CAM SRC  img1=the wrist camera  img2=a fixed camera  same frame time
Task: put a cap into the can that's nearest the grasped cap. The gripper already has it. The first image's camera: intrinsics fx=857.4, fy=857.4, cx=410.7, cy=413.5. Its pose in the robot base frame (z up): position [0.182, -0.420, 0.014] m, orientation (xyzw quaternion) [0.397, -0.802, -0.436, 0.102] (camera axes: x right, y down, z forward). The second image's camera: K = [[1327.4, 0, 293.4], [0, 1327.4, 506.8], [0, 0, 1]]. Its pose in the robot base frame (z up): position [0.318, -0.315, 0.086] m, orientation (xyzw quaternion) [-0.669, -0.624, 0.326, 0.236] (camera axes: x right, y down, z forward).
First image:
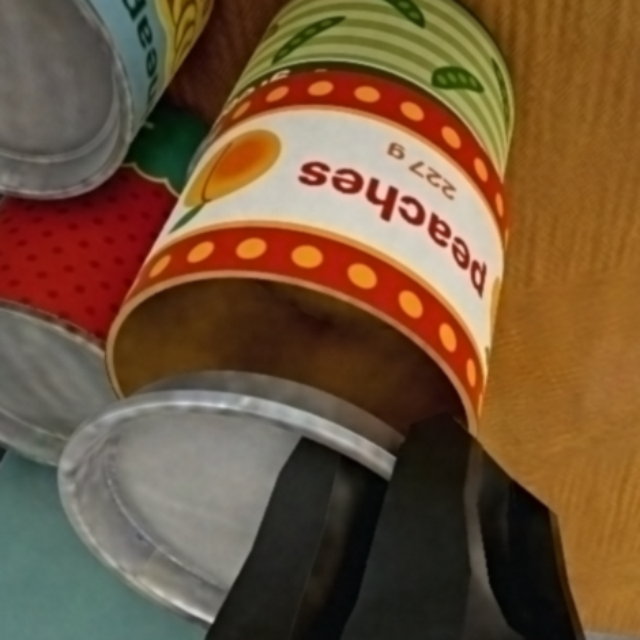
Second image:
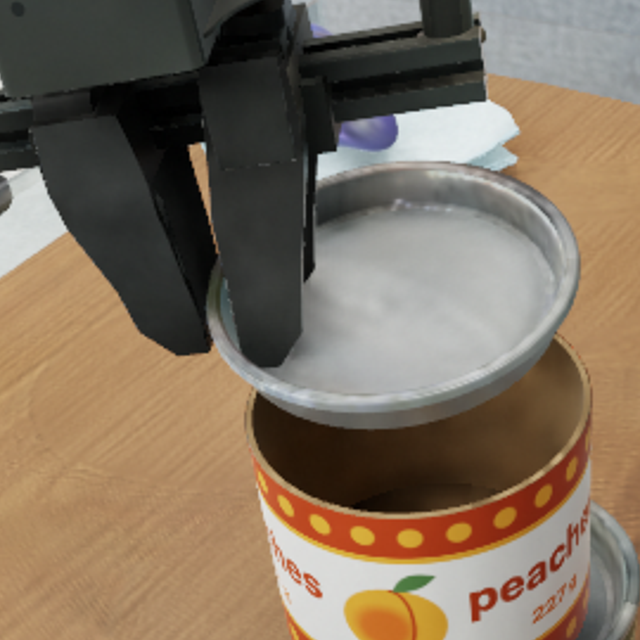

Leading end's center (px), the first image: (282,506)
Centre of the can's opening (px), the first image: (290,411)
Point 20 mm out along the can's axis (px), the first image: (257,508)
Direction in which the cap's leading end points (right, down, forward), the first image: [0.21, -0.71, 0.67]
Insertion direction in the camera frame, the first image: [0.18, -0.78, 0.60]
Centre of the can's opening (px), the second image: (414,399)
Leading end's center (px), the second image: (394,311)
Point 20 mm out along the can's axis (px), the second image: (405,312)
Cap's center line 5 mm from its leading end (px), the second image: (390,289)
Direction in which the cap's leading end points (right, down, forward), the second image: [0.18, 0.65, 0.74]
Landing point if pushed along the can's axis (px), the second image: (403,390)
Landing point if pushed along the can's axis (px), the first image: (311,417)

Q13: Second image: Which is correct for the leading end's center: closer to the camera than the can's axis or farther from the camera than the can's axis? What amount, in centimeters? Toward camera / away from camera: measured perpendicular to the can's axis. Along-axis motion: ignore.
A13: Farther, 0.3 cm

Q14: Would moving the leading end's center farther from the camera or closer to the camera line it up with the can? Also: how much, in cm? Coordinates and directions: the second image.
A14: Closer, 0.3 cm

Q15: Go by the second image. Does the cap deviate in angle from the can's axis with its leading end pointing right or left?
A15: Right

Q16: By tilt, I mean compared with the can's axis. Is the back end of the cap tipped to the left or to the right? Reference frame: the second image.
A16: left

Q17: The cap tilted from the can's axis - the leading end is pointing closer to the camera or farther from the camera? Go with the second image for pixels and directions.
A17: Farther

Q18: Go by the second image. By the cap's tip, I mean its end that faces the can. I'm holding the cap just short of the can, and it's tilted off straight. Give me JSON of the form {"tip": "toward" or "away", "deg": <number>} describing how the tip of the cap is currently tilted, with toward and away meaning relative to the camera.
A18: {"tip": "away", "deg": 5}
